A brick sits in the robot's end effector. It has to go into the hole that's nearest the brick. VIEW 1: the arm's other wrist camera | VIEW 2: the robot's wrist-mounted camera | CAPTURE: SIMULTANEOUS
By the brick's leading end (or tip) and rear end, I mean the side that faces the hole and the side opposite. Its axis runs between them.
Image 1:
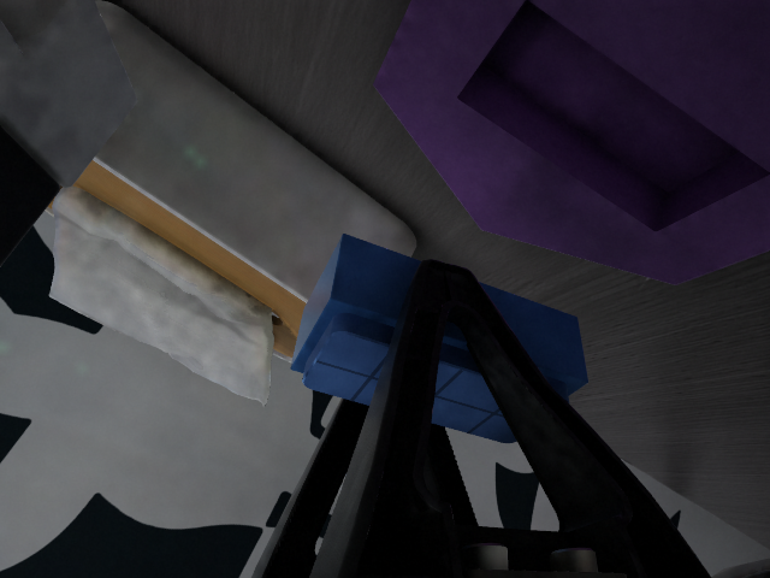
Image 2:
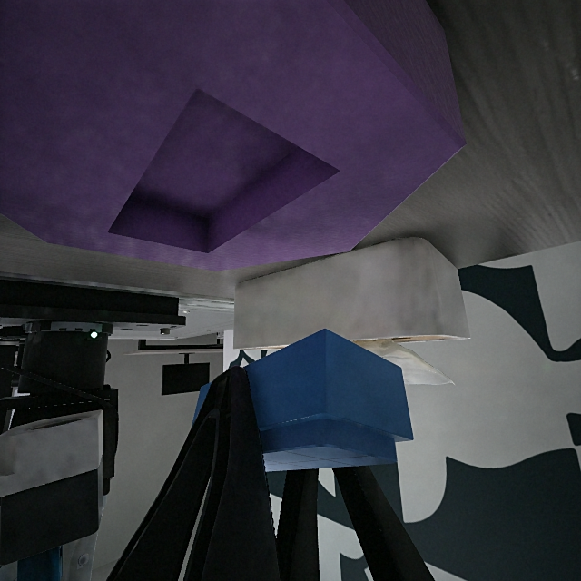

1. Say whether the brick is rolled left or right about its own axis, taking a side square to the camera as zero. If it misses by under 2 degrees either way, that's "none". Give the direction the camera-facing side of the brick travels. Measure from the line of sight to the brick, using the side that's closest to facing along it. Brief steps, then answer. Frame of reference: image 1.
Across its leading end, its midline runs from [321, 273] to [541, 347]
Square to the camera, that would run from [317, 308] to [563, 317]
So it's rolled about 26° right
So: Right
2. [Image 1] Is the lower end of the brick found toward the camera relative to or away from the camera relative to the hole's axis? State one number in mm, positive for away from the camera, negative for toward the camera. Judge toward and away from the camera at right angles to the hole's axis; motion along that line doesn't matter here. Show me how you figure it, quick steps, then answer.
Image 1: leading end at [437, 312], hole at [600, 132]
Image 2: leading end at [288, 378], hole at [204, 206]
Let g be the gap along the axis, d the offset away from image 1's camera, and s the offset to the right in image 1
s ≈ -18.5 mm
In image 1 it looks 53.2 mm out along the axis: 0.7 g + 0.71 d + 0.06 s = 53.2
In image 2 it looks 27.8 mm across the axis (right is positive): 0.99 d + 0.12 s = 27.8
Solving: g = 46.8 mm, d = 30.3 mm
So: 30.3
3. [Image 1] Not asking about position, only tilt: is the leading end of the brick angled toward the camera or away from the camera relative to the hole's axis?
Away
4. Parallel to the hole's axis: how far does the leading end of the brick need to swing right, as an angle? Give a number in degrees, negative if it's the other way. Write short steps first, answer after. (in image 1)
Leading end at [437, 312]
20 mm back along its center line: [435, 379]
If it were straight, that would be at [405, 379]
The difference has a component of 28.1 px right
At about 4.16 px/mm, that's 28.1 / 4.16 = 6.8 mm
Its rear end leans asin(6.8 / 20) = 20° that way, so its leading end points left
So: 20
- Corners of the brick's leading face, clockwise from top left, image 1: [343, 232], [578, 316], [509, 373], [303, 308]
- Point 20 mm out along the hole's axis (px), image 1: [575, 194]
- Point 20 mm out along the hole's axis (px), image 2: [203, 278]
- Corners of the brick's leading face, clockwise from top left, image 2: [200, 386], [325, 327], [402, 367], [268, 406]
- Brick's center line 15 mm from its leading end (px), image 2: [285, 427]
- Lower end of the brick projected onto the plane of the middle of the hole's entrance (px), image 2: [283, 243]
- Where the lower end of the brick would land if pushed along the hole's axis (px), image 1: [501, 180]
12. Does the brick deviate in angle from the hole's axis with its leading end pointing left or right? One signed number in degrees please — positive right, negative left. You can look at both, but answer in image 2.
8
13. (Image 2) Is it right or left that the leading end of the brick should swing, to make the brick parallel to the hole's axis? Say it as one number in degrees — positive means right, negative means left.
-8
